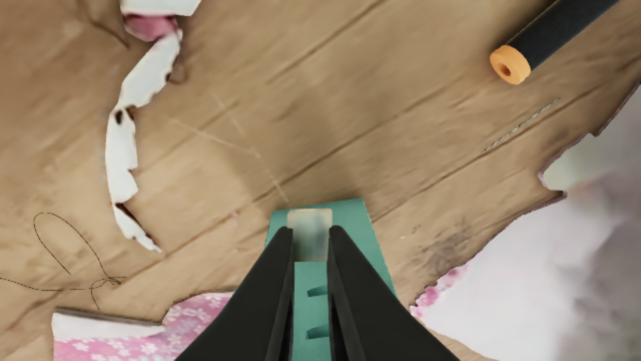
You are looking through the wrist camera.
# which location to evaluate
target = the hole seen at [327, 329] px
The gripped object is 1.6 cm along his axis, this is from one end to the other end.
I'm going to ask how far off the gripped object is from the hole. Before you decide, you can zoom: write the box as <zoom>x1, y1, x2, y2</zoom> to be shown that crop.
<zoom>230, 131, 460, 361</zoom>
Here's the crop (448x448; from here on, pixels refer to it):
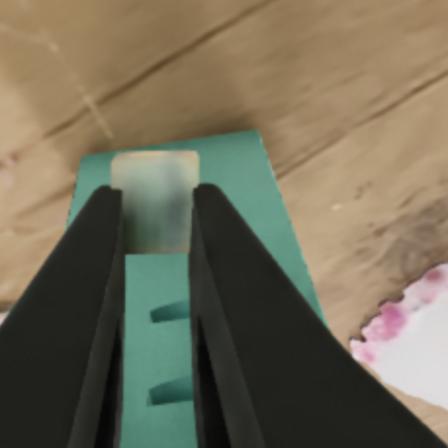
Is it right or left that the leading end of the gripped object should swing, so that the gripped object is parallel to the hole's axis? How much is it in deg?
8.2° right
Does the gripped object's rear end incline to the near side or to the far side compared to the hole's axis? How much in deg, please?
11.5° to the near side
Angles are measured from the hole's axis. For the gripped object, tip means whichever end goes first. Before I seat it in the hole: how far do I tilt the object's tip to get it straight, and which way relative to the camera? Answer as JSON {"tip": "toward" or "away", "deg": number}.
{"tip": "toward", "deg": 11.5}
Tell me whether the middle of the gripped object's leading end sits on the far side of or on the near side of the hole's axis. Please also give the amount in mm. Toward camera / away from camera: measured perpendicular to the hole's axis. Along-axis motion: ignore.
9.7 mm to the near side
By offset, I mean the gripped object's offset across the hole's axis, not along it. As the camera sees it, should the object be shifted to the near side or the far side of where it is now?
the far side
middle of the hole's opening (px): (190, 387)
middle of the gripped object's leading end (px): (154, 250)
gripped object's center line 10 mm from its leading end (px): (155, 191)
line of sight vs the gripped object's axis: 42.3°
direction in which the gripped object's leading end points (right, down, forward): [-0.02, 0.84, 0.55]
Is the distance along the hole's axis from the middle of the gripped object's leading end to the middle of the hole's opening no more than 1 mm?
no
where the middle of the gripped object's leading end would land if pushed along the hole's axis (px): (193, 441)
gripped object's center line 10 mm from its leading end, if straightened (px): (141, 183)
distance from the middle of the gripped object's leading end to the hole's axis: 9.8 mm
